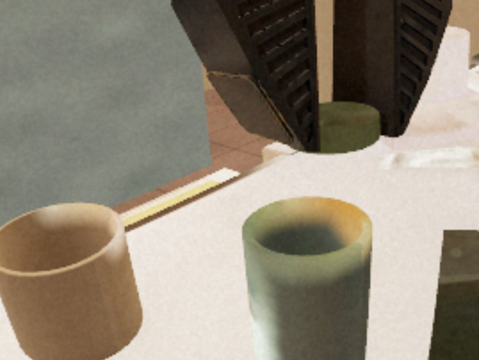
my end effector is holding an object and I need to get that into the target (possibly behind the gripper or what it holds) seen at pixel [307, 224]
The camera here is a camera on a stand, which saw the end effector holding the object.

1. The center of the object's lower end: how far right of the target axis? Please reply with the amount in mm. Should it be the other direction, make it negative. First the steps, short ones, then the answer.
Bottom at (332, 138), target at (307, 224)
Gap along the axis ≈ 25.7 mm
Pushed straight in, it lands at (333, 221)
Its miss has a component of 27.0 px right
Scale that way ≈ 3.44 px/mm
Offset = 27.0 / 3.44 = 7.8 mm
=> 7.8
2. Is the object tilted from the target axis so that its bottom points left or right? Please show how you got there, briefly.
Bottom at (332, 138)
10 mm back along its center line: (330, 102)
If it were straight, that would be at (332, 102)
The difference has a component of 1.3 px left
At about 3.75 px/mm, that's 1.3 / 3.75 = 0.3 mm
Its tail end leans asin(0.3 / 10) = 2° that way, so its bottom points right
=> Right
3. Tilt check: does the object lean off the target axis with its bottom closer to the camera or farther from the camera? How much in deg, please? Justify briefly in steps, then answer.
Bottom at (332, 138)
10 mm back along its center line: (330, 102)
If it were straight, that would be at (332, 102)
The difference has a component of 0.2 px farther from the camera
At about 1.03 px/mm, that's 0.2 / 1.03 = 0.2 mm
Its tail end leans asin(0.2 / 10) = 1° that way, so its bottom points closer to the camera
=> Closer, 1°
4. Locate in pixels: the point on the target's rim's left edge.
(250, 225)
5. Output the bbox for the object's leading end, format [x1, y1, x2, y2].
[285, 123, 380, 155]
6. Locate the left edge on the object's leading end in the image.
(285, 141)
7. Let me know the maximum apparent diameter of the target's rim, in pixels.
114 px
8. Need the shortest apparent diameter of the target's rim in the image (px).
56 px
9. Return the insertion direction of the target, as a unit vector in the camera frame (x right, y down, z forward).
[0.06, 0.95, 0.32]
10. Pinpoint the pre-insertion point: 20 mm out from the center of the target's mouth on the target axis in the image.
(304, 160)
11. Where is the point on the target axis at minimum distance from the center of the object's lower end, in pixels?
(303, 141)
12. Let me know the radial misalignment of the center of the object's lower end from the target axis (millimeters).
8.0 mm
